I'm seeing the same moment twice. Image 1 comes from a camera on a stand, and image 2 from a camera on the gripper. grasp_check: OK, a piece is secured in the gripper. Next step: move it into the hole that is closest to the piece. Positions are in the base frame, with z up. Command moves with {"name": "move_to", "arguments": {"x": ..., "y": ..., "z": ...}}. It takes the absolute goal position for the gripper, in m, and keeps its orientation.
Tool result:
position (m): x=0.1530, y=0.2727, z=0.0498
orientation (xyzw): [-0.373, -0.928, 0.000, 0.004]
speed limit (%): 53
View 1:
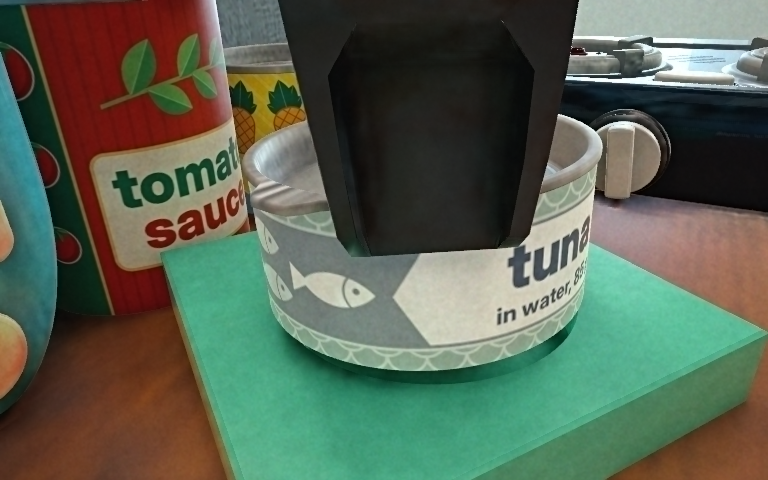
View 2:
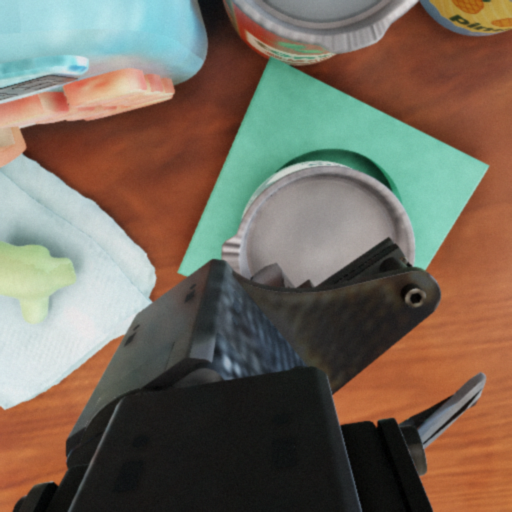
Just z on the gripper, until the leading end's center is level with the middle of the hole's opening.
{"name": "move_to", "arguments": {"x": 0.1530, "y": 0.2727, "z": 0.0423}}
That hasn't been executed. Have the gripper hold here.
{"name": "move_to", "arguments": {"x": 0.1530, "y": 0.2727, "z": 0.0498}}
